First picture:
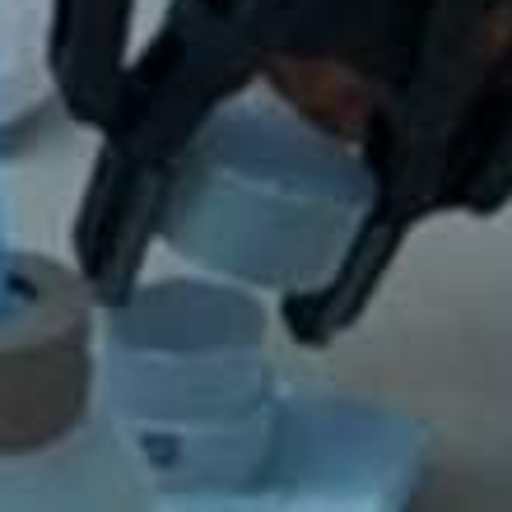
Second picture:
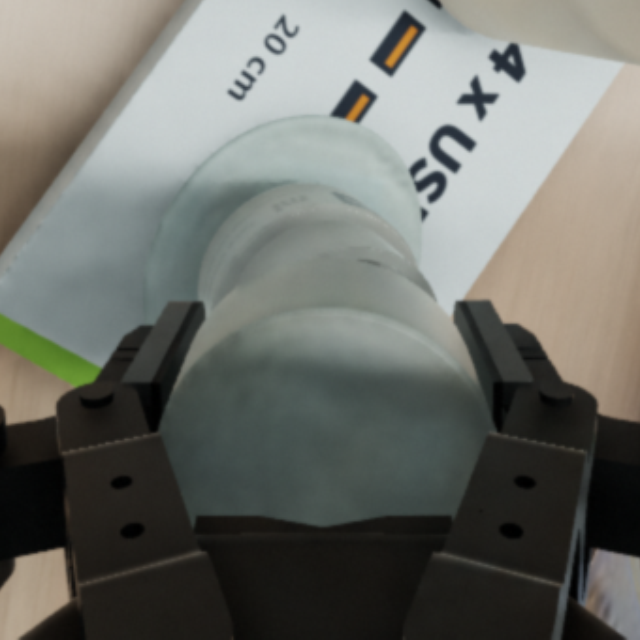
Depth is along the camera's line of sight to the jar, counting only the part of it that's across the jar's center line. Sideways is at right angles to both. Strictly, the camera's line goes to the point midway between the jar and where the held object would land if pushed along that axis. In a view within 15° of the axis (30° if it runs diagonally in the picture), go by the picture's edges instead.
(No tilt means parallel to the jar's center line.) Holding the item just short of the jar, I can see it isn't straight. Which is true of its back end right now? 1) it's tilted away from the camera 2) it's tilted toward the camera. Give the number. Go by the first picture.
1
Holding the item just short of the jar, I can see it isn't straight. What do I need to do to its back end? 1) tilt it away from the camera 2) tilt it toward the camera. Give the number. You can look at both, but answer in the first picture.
2
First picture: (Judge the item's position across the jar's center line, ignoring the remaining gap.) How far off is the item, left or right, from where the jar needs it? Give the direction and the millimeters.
11.9 mm right
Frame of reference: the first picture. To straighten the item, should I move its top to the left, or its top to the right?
Top to the left
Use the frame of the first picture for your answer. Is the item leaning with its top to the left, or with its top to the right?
Top to the right
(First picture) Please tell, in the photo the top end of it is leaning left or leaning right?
right
